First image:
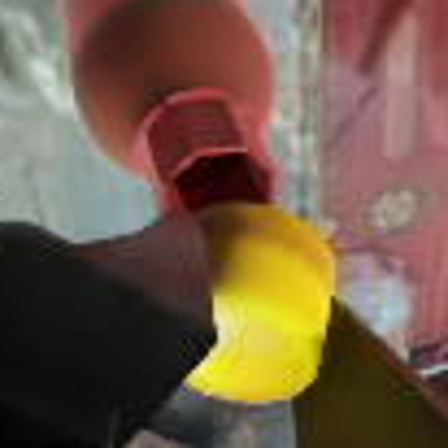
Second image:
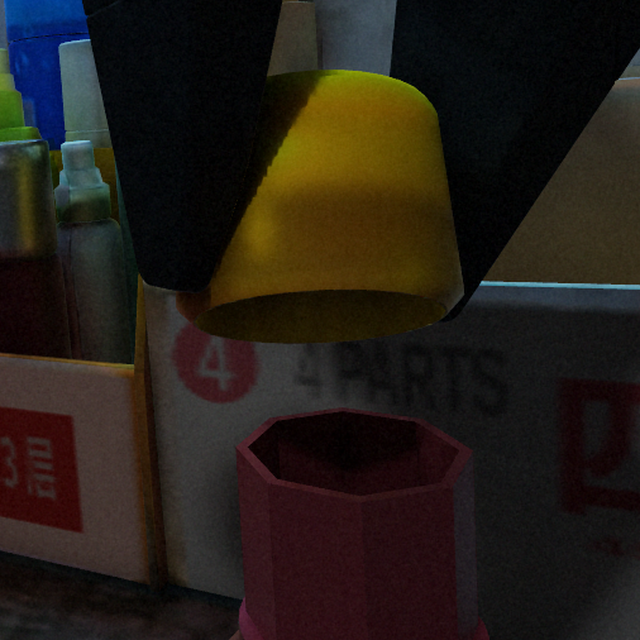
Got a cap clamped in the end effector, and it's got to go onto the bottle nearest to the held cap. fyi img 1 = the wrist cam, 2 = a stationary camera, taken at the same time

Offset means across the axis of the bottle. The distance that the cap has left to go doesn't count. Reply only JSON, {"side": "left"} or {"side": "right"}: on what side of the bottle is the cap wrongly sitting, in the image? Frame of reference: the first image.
{"side": "right"}

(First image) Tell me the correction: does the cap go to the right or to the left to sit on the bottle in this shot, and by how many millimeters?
To the left, 2.9 millimeters

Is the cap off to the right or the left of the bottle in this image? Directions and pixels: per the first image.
The right

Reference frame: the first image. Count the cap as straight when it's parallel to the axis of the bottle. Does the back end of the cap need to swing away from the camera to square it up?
No

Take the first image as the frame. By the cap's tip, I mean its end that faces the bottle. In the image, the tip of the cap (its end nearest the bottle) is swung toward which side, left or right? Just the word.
right

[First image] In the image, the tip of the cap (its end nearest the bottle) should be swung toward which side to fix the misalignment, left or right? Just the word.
left

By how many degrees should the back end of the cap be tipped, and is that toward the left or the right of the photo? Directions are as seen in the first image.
28°, toward the right.

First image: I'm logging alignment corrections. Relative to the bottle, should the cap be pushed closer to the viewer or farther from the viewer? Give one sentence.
It should be pushed closer to the viewer.

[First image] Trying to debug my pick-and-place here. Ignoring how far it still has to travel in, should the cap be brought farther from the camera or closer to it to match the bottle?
Closer
